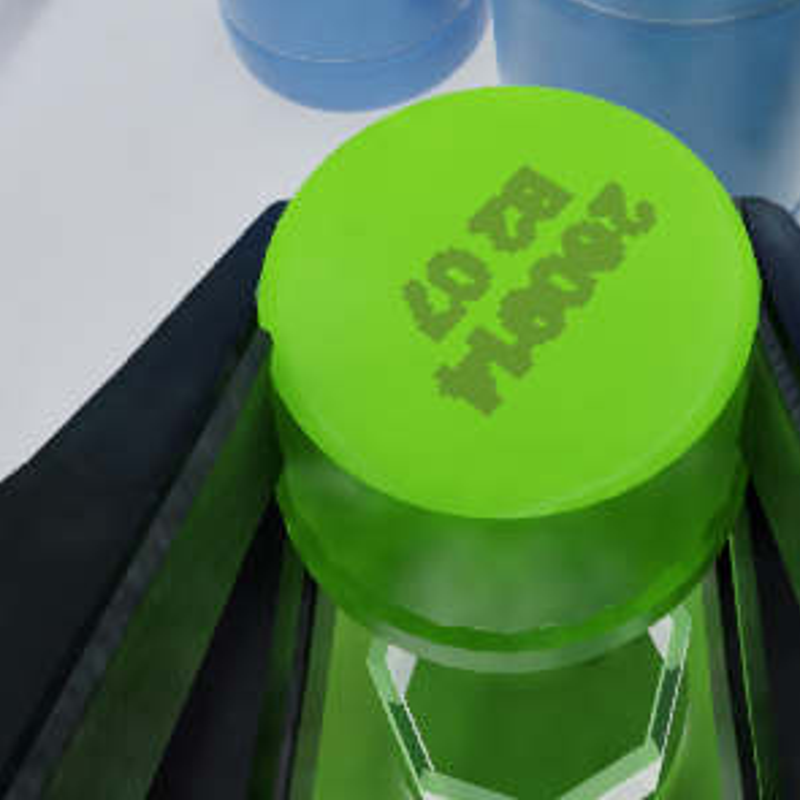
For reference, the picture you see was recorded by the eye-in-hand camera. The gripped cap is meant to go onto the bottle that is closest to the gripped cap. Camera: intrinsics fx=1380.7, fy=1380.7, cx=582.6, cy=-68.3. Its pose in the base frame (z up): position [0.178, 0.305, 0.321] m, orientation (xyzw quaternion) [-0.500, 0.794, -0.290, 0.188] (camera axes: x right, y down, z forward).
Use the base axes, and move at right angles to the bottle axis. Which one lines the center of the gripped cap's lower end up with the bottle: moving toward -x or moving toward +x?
-x
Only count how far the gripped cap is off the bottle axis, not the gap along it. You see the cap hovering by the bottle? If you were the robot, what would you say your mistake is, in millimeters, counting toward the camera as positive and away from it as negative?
-7 mm
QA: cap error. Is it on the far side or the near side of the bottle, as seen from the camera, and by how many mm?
Far side, 7 mm
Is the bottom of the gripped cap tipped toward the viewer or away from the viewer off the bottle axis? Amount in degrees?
Toward, 6°
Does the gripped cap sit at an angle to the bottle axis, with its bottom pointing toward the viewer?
Yes
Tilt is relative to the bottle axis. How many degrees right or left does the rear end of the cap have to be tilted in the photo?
3° left.
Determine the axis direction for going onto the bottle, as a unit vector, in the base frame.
[0.00, 0.00, -1.00]
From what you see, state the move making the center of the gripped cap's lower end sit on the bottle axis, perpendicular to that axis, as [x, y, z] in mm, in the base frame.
[-6.9, 3.0, 0.0]
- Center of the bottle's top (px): (529, 639)
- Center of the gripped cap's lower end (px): (513, 418)
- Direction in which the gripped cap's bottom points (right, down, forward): [-0.02, 0.73, 0.68]
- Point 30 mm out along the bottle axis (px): (511, 516)
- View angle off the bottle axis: 14°
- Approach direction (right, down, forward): [0.01, 0.65, 0.76]
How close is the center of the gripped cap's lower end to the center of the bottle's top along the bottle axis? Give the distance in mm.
Unclear when looking along the axis: roughly 21 to 35 mm. A side view would help.
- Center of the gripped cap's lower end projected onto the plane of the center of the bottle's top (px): (528, 540)
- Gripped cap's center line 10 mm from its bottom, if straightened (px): (506, 358)
